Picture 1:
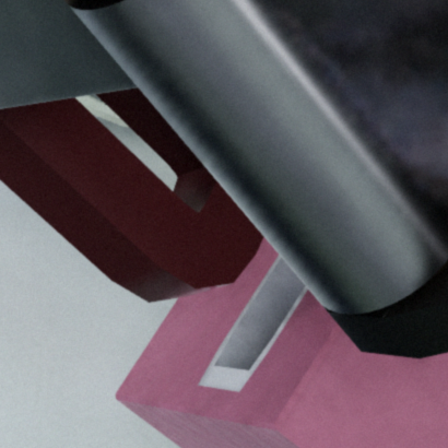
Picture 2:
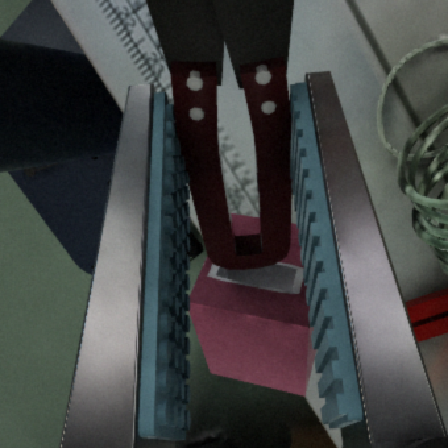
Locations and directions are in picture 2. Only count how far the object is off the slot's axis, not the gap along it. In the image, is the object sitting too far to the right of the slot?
No
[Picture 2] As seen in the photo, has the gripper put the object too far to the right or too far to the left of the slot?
It has put it too far to the left.
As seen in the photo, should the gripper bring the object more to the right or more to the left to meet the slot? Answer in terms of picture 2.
It should bring it more to the right.
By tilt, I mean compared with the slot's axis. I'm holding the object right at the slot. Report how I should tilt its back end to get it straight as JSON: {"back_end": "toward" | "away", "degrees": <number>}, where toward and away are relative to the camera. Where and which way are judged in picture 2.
{"back_end": "away", "degrees": 6}
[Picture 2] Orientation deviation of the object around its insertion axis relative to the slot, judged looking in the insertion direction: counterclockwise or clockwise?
counterclockwise
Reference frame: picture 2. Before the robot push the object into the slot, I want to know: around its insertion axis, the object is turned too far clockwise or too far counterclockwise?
Too far counterclockwise
